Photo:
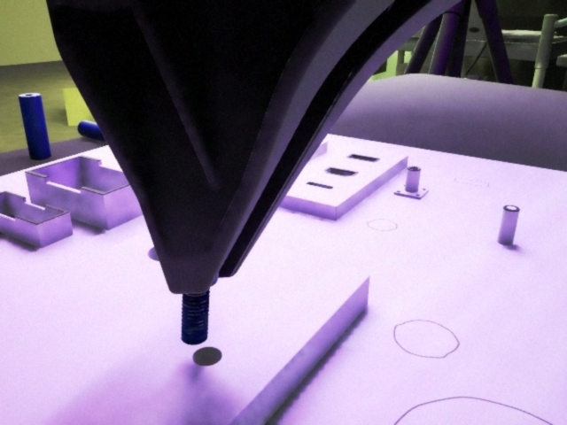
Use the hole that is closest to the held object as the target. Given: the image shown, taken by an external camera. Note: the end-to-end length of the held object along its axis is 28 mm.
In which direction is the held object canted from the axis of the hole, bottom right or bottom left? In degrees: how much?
left, 5°
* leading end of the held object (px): [194, 338]
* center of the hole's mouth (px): [207, 355]
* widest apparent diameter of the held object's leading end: 27 px
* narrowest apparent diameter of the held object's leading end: 15 px
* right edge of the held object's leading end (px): [207, 337]
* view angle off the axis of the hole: 52°
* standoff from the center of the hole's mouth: 7.0 mm
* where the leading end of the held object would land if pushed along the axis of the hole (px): [195, 357]
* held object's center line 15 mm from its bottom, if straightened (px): [191, 295]
